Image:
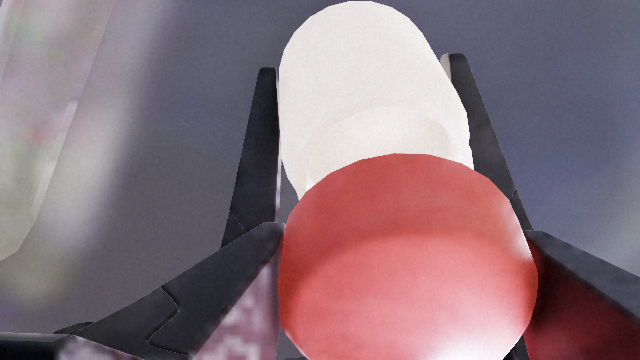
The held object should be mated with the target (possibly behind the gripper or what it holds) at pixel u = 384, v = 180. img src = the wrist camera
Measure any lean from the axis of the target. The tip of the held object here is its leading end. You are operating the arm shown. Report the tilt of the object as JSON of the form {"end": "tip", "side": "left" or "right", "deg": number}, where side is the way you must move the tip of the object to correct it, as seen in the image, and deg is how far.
{"end": "tip", "side": "left", "deg": 6}
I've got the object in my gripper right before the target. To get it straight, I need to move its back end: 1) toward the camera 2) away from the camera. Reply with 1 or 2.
1
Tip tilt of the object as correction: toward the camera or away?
As correction, the tip should be tilted 4° away from the camera.
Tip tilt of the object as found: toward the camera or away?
As found, the tip is tilted 4° toward the camera.
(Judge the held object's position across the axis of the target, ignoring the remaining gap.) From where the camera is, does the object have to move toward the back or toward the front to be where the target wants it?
front
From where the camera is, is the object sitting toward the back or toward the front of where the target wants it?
back
